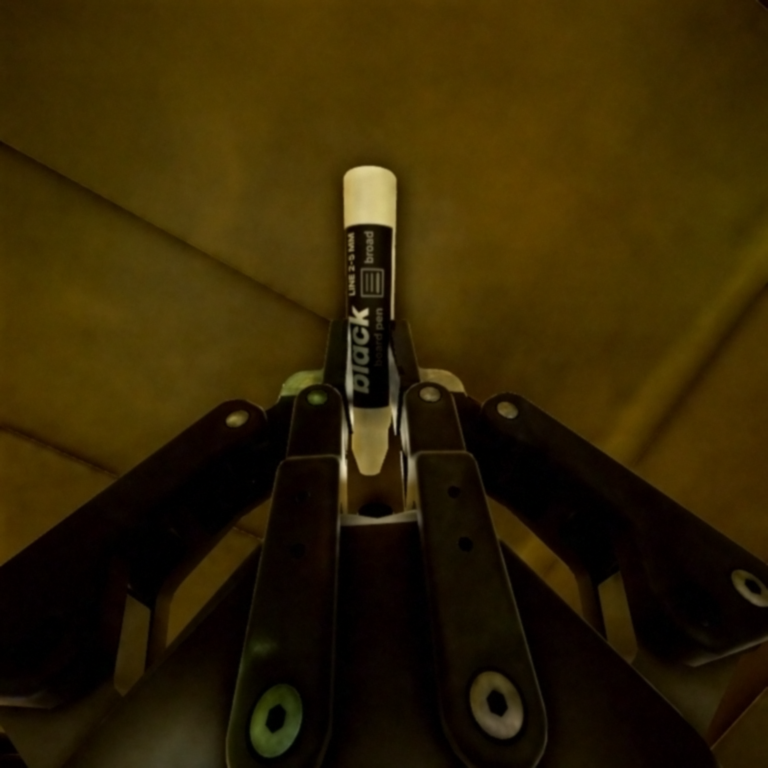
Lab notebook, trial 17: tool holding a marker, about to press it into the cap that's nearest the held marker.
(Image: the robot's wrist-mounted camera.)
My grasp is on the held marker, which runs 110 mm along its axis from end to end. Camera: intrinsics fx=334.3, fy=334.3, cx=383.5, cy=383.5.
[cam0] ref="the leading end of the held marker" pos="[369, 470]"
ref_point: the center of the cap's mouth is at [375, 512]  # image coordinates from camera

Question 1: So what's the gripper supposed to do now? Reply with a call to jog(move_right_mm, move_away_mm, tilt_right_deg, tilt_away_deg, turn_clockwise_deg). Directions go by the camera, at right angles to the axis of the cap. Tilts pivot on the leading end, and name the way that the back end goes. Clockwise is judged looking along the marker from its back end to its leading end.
jog(2.4, 1.8, 0, 0, 0)

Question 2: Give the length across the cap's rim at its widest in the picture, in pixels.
34

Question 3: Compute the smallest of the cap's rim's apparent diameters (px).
19

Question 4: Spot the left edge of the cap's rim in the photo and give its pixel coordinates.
[358, 512]

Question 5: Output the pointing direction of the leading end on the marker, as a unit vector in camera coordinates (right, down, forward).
[-0.01, 0.98, 0.18]

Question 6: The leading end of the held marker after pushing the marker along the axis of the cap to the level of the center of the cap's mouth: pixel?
[369, 514]

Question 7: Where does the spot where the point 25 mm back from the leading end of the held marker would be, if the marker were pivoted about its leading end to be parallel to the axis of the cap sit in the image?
[370, 411]
